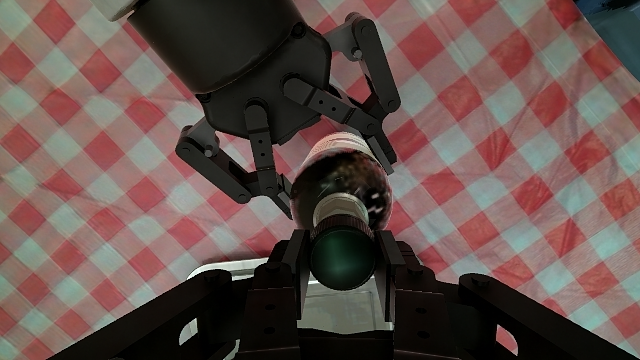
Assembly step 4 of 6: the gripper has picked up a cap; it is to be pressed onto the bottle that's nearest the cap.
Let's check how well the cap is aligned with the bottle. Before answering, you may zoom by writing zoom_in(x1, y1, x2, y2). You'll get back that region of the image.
zoom_in(290, 180, 390, 280)
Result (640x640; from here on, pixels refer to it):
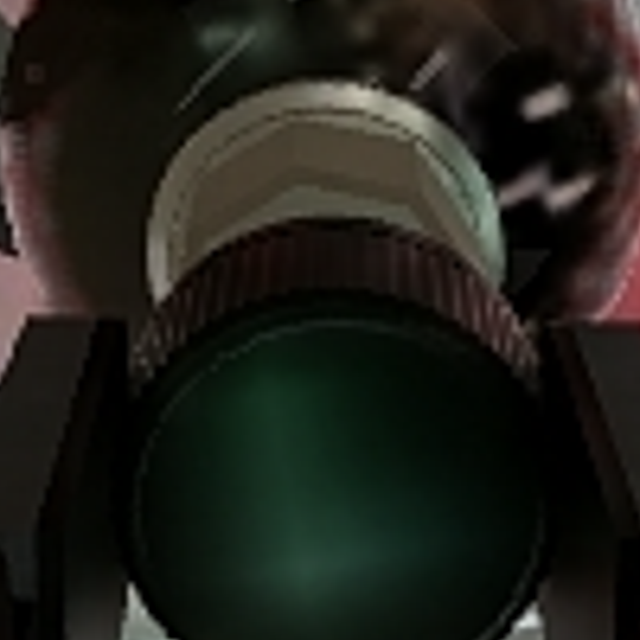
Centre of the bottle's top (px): x=325, y=322
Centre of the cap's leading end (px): x=333, y=410
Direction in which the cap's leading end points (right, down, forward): [0.05, -0.20, 0.98]
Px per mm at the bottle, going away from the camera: 12.7
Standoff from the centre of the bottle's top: 6.4 mm
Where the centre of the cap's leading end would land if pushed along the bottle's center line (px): x=332, y=377
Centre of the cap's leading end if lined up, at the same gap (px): x=325, y=354
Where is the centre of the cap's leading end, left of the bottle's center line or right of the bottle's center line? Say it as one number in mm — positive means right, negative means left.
0.5
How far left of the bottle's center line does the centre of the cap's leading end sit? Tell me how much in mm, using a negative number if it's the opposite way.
-0.5
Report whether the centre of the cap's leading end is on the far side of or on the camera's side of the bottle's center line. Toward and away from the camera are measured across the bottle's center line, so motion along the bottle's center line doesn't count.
Far side
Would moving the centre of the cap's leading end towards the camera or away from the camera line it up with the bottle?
Towards
